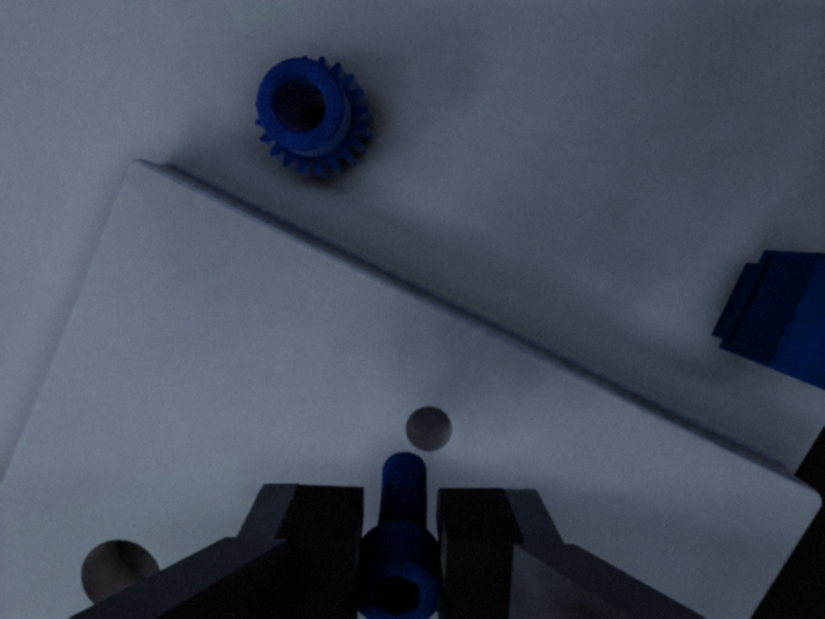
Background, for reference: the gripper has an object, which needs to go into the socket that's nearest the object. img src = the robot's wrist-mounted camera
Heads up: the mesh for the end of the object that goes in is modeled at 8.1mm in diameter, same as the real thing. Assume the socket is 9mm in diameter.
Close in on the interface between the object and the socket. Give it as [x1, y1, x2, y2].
[320, 370, 560, 610]
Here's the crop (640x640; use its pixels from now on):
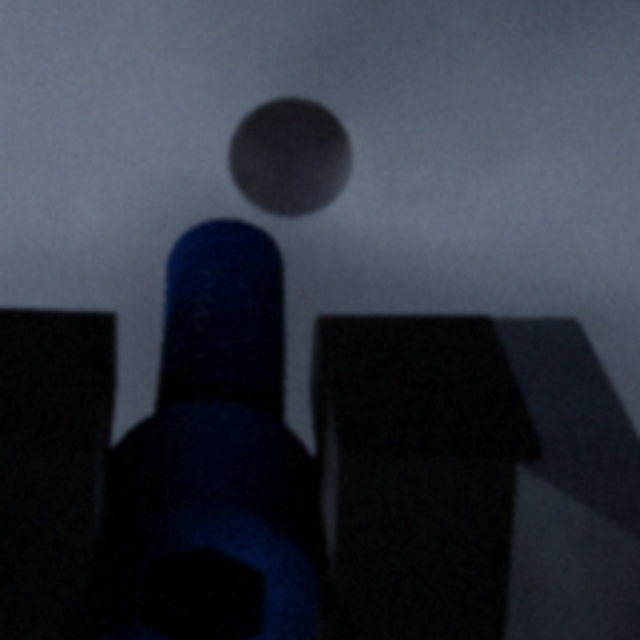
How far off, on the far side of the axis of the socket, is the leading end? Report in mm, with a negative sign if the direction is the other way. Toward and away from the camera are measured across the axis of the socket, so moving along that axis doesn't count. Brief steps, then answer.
Leading end at (225, 261), socket at (291, 157)
Gap along the axis ≈ 11.1 mm
Pushed straight in, it lands at (233, 203)
Its miss has a component of 50.4 px to the far side
Scale that way ≈ 12.84 px/mm
Offset = 50.4 / 12.84 = 3.9 mm
=> 3.9
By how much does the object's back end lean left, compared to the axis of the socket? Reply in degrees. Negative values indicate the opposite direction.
-2
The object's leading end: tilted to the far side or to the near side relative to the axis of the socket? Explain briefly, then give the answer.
Leading end at (225, 261)
20 mm back along its center line: (212, 483)
If it were straight, that would be at (206, 404)
The difference has a component of 83.6 px to the far side
At about 16.87 px/mm, that's 83.6 / 16.87 = 5.0 mm
Its back end leans asin(5.0 / 20) = 14° that way, so its leading end points to the near side
=> Near side
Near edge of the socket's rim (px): (296, 98)
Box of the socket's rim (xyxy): [230, 99, 352, 215]
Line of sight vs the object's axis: 37°
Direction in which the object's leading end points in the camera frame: [0.02, -0.37, 0.93]
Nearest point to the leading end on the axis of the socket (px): (289, 212)
